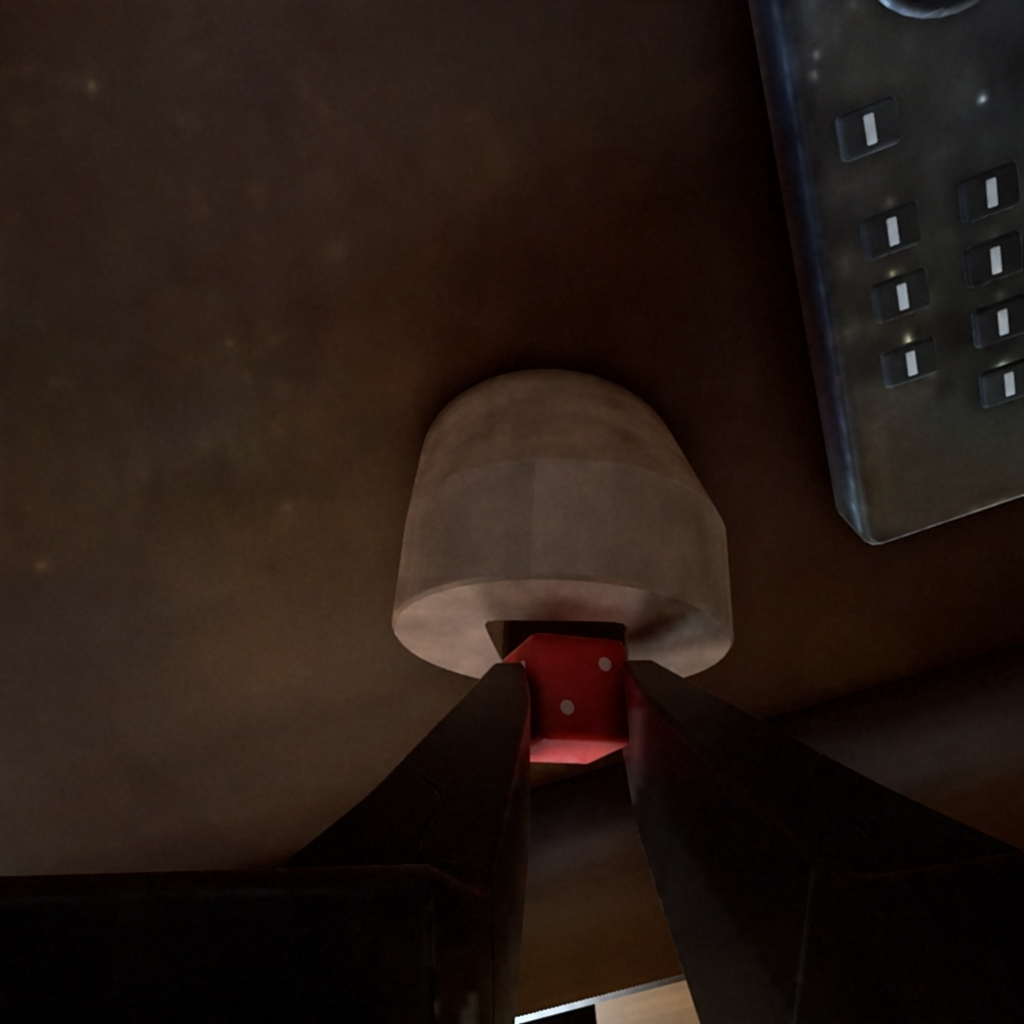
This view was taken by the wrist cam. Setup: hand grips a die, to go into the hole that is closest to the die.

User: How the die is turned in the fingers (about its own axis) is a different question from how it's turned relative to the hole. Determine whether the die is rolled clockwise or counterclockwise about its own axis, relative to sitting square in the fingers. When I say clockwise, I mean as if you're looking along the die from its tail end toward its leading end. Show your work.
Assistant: Across its leading end, its midline runs from (512, 645) to (604, 653)
Square in the fingers, that would run from (509, 651) to (609, 648)
So it's rolled about 20° clockwise
=> Clockwise

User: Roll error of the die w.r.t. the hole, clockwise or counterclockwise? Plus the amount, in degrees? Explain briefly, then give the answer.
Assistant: Across its leading end, its midline runs from (512, 645) to (604, 653)
Matched to the hole, that would run from (509, 654) to (610, 645)
So it's rolled about 29° clockwise
=> 29 deg clockwise

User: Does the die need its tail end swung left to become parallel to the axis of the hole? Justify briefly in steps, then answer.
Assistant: Leading end at (559, 649)
10 mm back along its center line: (565, 722)
If it were straight, that would be at (557, 722)
The difference has a component of 8.1 px right
At about 7.53 px/mm, that's 8.1 / 7.53 = 1.1 mm
Its tail end leans asin(1.1 / 10) = 6° that way, so its leading end points left
=> Yes

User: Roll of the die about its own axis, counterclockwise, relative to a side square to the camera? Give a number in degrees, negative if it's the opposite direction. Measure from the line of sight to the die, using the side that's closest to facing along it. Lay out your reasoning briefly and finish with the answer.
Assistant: Across its leading end, its midline runs from (512, 645) to (604, 653)
Square to the camera, that would run from (509, 653) to (610, 646)
So it's rolled about 26° clockwise
=> -26

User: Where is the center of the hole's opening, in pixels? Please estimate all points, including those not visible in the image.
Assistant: (559, 644)

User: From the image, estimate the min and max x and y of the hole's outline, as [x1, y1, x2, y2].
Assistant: [481, 619, 628, 666]

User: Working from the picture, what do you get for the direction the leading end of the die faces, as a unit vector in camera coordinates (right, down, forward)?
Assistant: [-0.04, -0.87, 0.48]

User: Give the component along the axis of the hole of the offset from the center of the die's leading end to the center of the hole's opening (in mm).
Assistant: 0.9

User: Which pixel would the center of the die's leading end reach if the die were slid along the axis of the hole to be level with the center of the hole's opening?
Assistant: (559, 643)
